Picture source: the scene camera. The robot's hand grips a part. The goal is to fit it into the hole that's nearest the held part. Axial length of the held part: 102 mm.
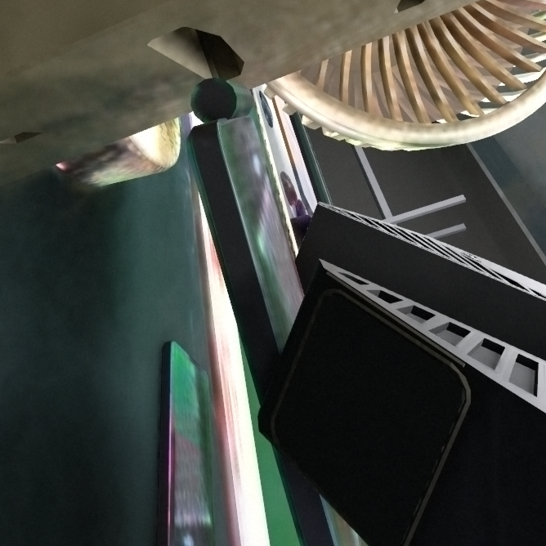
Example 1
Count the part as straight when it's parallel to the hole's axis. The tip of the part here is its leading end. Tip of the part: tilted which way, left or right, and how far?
4° to the right
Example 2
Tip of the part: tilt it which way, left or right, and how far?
4° to the left
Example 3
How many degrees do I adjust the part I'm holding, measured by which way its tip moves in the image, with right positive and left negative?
-4°
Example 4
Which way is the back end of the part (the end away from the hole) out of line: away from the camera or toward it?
Away from the camera
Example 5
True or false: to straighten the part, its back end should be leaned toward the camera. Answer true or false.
true
